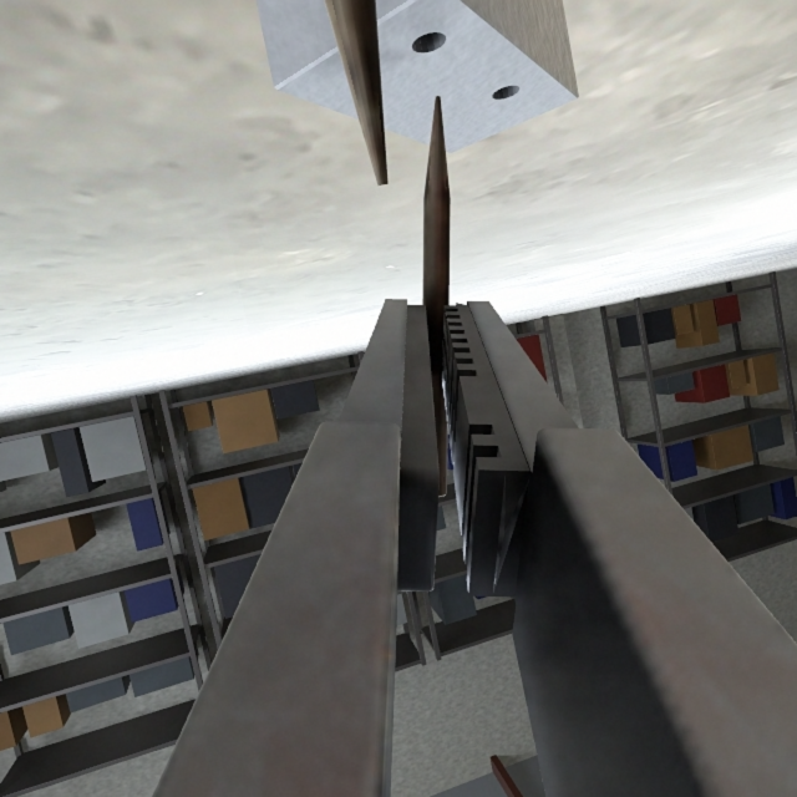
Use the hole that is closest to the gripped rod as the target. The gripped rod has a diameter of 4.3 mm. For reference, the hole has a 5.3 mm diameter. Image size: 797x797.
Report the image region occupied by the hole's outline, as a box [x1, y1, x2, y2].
[412, 32, 445, 52]
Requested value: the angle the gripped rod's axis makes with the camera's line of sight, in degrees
66°
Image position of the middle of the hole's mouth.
(428, 42)
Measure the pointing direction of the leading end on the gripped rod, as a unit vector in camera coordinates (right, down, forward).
[0.01, -1.00, -0.07]
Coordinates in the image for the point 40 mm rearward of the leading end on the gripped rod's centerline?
(435, 346)
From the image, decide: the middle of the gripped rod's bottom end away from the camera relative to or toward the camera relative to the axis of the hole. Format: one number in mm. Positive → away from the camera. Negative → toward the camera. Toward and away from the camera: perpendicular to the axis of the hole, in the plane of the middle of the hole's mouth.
3.4
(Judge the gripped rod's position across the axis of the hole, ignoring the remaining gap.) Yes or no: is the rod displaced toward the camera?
No
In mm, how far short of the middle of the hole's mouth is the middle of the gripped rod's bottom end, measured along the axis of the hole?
6.8 mm
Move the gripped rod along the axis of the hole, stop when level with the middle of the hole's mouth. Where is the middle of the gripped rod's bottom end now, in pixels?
(429, 54)
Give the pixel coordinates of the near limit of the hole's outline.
(427, 33)
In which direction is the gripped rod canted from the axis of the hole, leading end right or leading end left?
Right
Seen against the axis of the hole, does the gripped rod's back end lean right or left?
Left
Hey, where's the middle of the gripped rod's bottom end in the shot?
(437, 97)
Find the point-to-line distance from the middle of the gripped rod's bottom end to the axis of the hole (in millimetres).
3.4 mm
